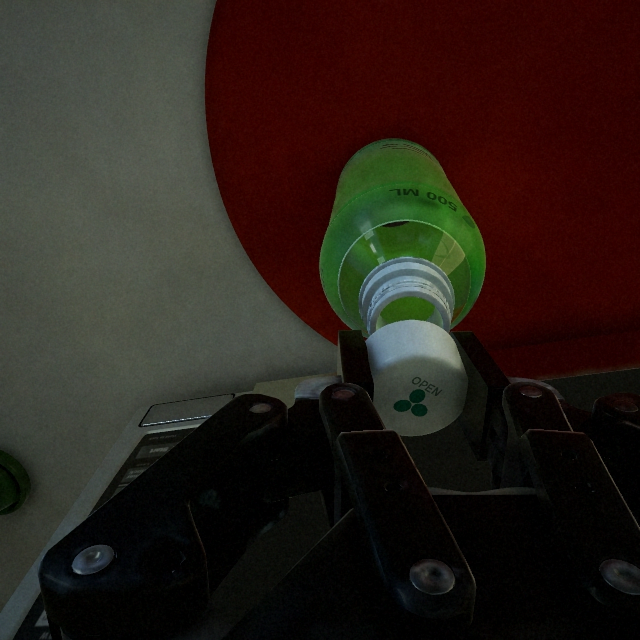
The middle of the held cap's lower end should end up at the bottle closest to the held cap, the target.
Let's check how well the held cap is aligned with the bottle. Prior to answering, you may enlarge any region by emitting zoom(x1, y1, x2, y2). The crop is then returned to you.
zoom(310, 260, 520, 470)
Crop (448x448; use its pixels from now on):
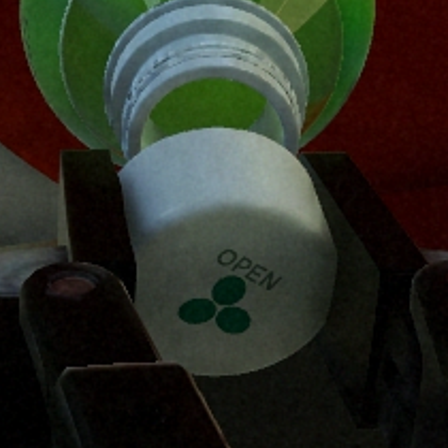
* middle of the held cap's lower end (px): [206, 214]
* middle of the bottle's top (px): [212, 144]
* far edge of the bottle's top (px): [221, 219]
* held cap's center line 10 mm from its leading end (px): [217, 259]
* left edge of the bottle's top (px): [126, 154]
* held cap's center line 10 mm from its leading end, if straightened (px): [211, 250]
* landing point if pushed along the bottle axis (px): [202, 179]
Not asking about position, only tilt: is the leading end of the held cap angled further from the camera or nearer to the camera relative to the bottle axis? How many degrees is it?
9° nearer
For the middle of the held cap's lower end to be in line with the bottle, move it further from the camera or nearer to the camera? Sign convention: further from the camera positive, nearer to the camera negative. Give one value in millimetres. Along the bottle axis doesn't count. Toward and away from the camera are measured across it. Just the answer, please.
-5.4
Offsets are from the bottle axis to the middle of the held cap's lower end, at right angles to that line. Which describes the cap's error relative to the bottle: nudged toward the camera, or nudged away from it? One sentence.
It's nudged away from the camera.
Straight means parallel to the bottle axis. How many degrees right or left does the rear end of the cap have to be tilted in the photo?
4° left.
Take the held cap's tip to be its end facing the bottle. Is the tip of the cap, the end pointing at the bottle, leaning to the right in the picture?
No
